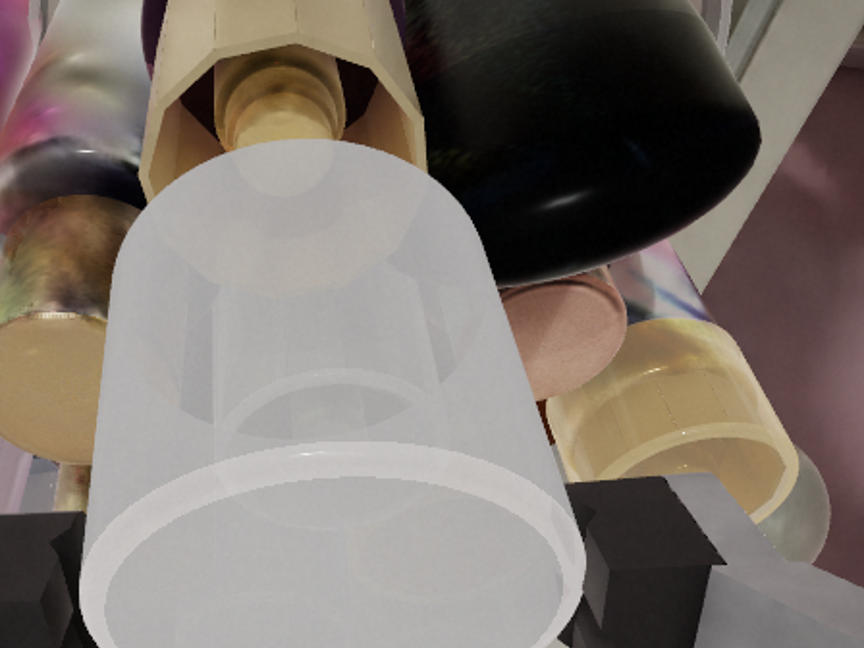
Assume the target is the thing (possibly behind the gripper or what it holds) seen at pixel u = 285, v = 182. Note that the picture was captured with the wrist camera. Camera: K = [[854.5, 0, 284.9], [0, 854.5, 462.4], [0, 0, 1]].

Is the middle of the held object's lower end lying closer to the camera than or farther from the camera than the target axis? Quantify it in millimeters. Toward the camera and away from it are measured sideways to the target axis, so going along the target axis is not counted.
3 mm farther
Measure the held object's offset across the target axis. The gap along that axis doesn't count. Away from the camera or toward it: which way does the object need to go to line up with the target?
toward
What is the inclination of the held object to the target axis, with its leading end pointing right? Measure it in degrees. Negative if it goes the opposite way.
-1
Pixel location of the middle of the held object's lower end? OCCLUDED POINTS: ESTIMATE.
(300, 312)
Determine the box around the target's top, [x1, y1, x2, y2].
[139, 32, 429, 299]
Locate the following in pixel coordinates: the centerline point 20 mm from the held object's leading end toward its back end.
(309, 424)
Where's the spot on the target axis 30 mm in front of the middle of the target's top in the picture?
(293, 310)
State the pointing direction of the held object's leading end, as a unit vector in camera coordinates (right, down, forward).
[-0.04, -0.76, 0.65]
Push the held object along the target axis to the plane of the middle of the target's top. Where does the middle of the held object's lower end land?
(292, 200)
